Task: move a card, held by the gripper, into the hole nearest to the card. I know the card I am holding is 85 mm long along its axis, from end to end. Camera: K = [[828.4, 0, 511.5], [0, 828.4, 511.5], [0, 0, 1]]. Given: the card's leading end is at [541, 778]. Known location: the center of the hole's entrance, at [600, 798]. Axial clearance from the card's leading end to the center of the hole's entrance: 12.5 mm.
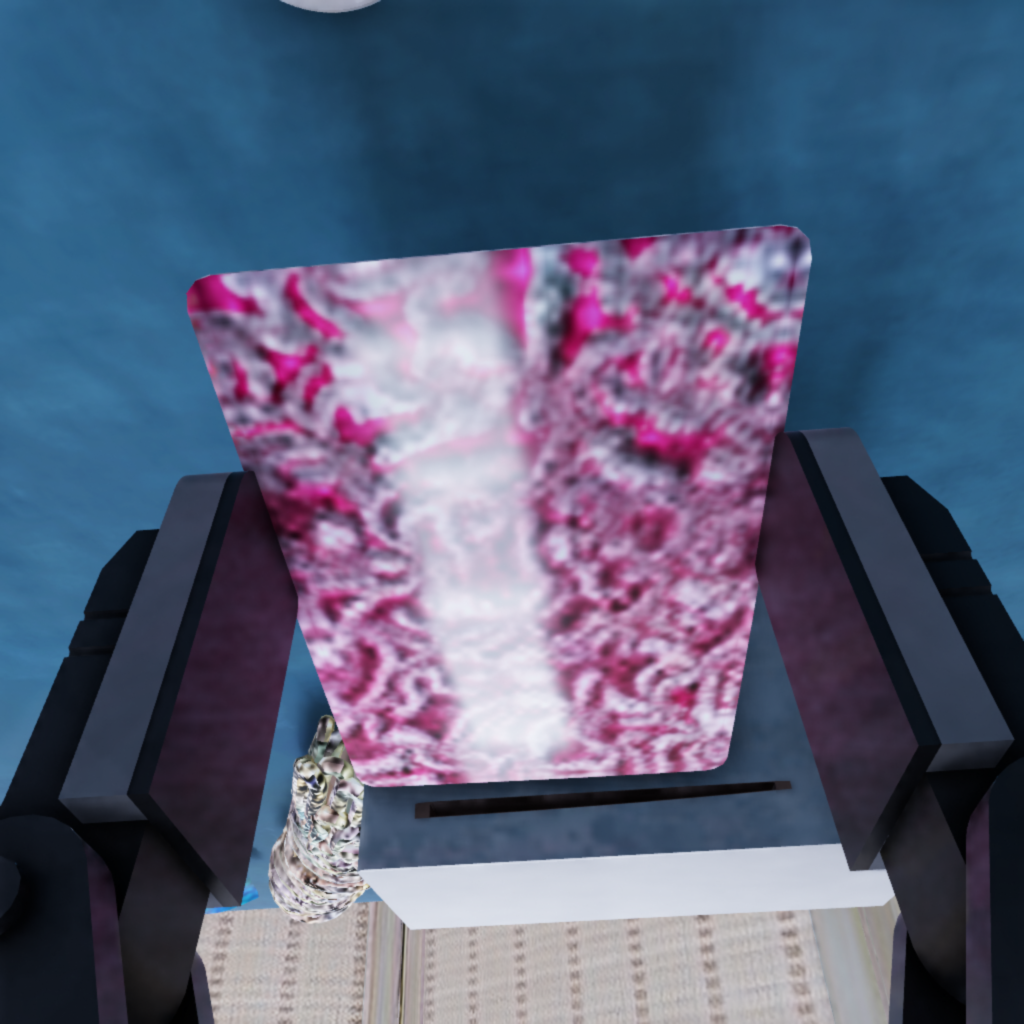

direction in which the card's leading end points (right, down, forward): [0.07, 0.75, 0.65]
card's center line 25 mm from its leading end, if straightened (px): [528, 711]
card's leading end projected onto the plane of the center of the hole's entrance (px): [546, 804]
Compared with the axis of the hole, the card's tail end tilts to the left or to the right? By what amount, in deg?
2° right
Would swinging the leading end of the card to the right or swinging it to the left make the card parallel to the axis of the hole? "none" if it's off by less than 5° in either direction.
none
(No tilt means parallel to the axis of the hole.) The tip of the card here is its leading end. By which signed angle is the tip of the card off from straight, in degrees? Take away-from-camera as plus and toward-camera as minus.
-12°
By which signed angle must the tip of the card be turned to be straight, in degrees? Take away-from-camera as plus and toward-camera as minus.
+12°
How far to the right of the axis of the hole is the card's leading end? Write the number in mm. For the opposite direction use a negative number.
-9.1
